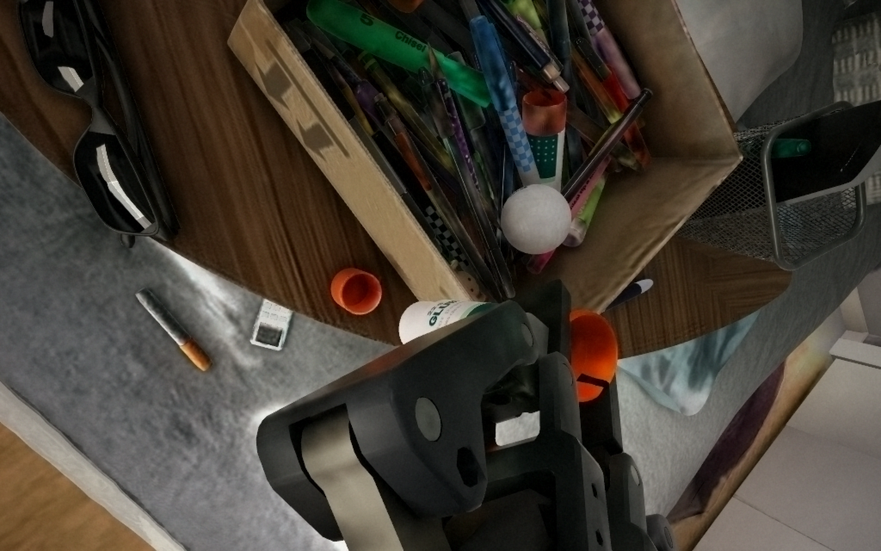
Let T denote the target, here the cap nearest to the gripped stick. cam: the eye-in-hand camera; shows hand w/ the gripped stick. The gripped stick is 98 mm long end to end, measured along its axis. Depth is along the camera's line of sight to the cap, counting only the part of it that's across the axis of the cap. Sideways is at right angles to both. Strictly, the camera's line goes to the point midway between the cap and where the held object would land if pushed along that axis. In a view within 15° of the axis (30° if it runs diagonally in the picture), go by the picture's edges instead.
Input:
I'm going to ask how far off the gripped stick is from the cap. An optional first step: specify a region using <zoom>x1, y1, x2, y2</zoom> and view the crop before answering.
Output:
<zoom>280, 210, 490, 420</zoom>
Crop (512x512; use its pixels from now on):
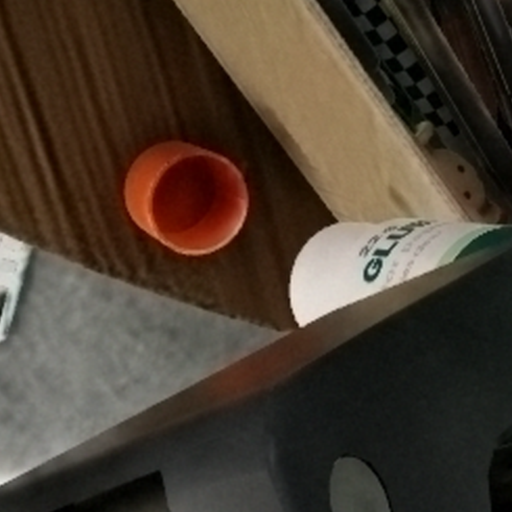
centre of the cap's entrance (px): [198, 203]
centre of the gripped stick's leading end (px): [347, 286]
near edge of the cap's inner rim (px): [157, 181]
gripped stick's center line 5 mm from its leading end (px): [361, 289]
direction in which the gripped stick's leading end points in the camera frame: [-0.51, 0.00, 0.86]
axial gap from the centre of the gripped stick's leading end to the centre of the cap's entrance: 103.8 mm
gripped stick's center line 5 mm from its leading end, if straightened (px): [359, 292]
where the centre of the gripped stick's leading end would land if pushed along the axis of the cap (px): [183, 200]

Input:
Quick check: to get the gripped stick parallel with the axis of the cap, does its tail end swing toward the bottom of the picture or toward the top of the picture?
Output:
down

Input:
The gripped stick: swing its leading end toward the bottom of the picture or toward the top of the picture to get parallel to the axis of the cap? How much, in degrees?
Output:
8° up

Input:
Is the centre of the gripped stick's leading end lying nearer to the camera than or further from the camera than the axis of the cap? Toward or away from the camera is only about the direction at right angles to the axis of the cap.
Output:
nearer
